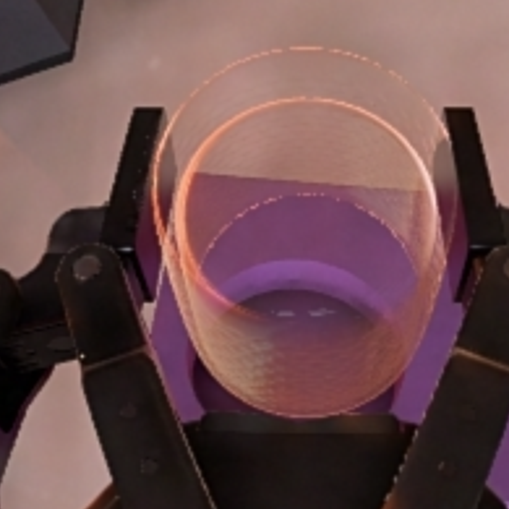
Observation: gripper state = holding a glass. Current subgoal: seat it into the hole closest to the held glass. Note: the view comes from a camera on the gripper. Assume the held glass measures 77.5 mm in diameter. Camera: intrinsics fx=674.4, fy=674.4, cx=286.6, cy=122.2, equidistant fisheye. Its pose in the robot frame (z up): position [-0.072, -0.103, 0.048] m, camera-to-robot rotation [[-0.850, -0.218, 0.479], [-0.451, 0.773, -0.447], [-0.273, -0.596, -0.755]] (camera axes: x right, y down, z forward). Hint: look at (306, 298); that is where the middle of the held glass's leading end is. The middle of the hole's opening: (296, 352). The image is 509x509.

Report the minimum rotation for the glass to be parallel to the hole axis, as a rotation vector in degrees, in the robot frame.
[12, 3, 4]

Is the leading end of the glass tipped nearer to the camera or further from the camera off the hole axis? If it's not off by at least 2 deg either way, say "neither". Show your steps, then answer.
If it were straight, the glass would be seen about 29° from end-on
It's seen about 16° from end-on
Its tail end leans 29 - 16 = 13° nearer to the camera, so its leading end points further from the camera
Final answer: Further

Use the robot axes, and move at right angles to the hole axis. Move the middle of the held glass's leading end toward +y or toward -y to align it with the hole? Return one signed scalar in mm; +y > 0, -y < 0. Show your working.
Move to the right ≈ -1.4 mm, along [-0.89, -0.35, -0.29]
Move further from the camera ≈ -3.8 mm, along [0.39, -0.91, -0.12]
y: -1.4 × -0.35 + -3.8 × -0.91 = 3.9 mm
Final answer: 3.9

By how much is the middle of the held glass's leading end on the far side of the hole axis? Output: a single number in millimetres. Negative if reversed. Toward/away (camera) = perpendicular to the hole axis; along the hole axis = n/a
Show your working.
Leading end at (306, 298), hole at (296, 352)
Gap along the axis ≈ 35.0 mm
Pushed straight in, it lands at (301, 343)
Its miss has a component of 9.5 px further from the camera
Scale that way ≈ 2.47 px/mm
Offset = 9.5 / 2.47 = 3.8 mm
Final answer: 3.8

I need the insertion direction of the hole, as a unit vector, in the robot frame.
[0.22, 0.22, -0.95]

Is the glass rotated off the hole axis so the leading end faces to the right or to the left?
Right

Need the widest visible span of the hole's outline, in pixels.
219 px

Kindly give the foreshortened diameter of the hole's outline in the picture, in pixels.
196 px

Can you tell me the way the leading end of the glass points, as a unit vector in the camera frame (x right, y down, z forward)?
[0.03, 0.51, 0.86]

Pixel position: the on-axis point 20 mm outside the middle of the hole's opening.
(299, 328)
